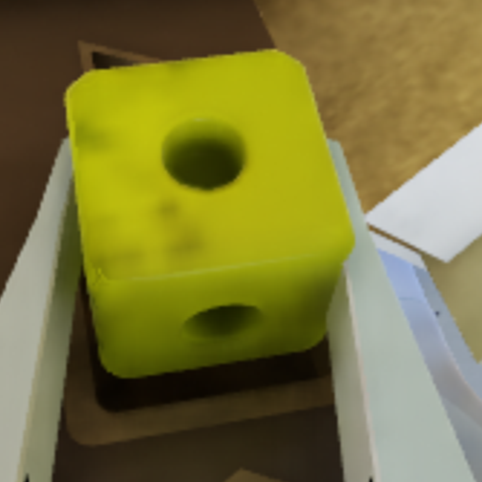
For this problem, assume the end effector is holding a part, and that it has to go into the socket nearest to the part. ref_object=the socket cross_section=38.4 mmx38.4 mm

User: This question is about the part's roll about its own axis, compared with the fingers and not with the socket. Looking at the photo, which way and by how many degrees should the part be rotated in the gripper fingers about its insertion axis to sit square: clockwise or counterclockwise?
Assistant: clockwise, 10°
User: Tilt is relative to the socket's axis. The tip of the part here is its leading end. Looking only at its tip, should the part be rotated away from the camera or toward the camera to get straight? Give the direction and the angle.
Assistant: Toward the camera, 13°
